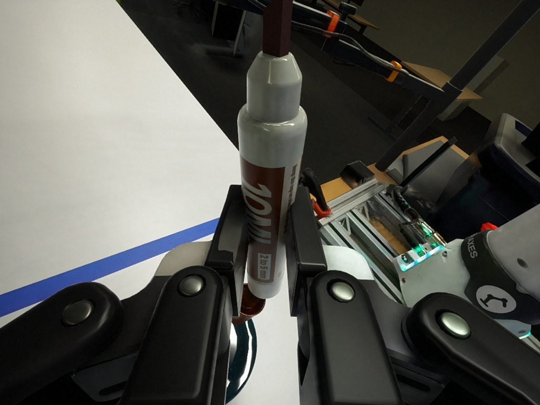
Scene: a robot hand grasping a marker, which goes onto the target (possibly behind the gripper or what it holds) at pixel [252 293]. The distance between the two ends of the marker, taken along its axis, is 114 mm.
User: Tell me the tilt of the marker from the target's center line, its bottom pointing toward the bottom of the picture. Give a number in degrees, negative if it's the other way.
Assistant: 1

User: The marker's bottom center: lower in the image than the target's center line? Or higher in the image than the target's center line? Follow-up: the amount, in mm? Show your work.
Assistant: Bottom at (265, 281), target at (252, 293)
Gap along the axis ≈ 5.1 mm
Pushed straight on, it lands at (261, 285)
Its miss has a component of 9.5 px toward the top of the picture
Scale that way ≈ 1.89 px/mm
Offset = 9.5 / 1.89 = 5.0 mm
So: 5.0 mm higher

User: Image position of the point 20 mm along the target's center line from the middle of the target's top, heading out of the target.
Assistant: (266, 277)

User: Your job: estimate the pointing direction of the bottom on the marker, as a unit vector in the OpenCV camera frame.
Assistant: [-0.04, 0.68, 0.73]

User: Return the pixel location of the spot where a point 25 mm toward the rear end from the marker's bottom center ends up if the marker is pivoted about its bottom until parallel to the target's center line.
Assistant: (284, 259)
